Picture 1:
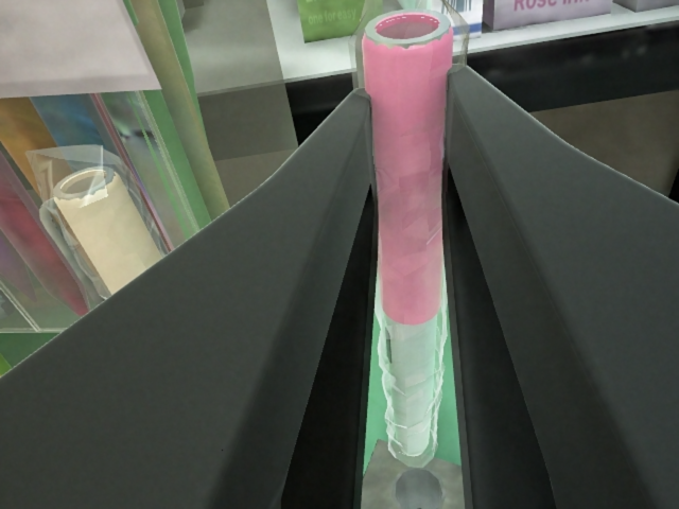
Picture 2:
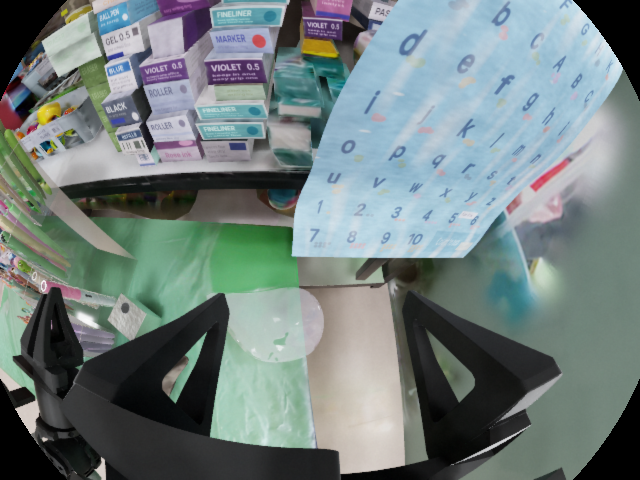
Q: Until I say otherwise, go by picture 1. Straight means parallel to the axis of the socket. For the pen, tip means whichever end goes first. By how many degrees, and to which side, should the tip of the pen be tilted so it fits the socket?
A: 1.8° to the right

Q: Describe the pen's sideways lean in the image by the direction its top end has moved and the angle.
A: Right, 1.8°

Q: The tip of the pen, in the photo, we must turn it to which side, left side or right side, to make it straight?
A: right

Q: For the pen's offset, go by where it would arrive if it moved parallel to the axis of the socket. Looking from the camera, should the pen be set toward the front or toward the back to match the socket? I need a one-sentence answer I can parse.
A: It should be set toward the front.

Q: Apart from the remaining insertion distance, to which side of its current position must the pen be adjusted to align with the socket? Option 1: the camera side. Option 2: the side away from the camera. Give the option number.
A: 1

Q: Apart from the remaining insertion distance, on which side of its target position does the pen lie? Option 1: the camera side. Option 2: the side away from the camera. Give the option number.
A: 2

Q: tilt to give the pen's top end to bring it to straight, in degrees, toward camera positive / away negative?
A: -6.8°

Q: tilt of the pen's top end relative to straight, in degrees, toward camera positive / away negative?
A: +6.8°
